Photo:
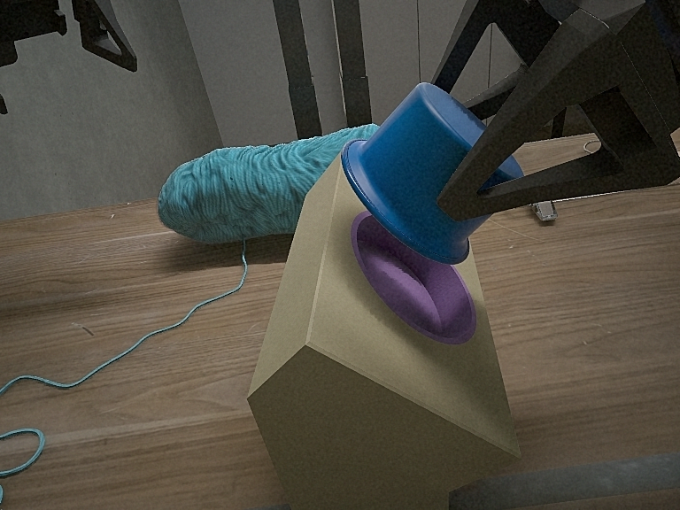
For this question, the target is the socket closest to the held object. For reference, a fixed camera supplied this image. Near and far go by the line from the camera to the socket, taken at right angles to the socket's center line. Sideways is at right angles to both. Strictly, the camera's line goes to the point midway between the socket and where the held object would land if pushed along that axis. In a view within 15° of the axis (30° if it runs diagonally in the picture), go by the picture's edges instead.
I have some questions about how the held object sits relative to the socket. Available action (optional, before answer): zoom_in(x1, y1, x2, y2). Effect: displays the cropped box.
zoom_in(210, 40, 590, 420)
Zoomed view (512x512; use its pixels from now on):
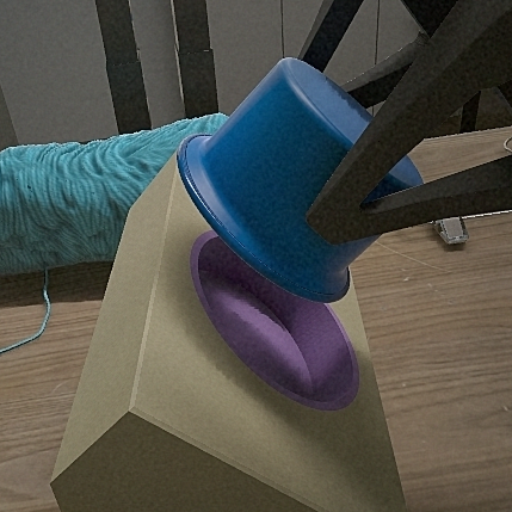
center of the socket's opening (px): [278, 312]
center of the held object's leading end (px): [264, 216]
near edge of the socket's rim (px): [243, 354]
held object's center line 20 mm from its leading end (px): [302, 178]
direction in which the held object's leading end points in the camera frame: [-0.59, 0.61, 0.53]
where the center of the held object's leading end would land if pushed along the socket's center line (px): [215, 266]
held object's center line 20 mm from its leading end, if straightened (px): [302, 178]
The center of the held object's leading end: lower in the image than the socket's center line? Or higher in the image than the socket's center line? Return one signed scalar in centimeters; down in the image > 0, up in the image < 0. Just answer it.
-3.10
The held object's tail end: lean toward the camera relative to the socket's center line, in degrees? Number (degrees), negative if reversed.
-1
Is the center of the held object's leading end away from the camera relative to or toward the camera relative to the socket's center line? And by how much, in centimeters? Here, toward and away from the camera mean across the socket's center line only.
1.25 cm toward
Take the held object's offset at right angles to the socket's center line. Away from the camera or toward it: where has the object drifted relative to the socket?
Toward it
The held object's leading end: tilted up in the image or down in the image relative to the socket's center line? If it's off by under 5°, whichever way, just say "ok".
ok
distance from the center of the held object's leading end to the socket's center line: 3.34 cm
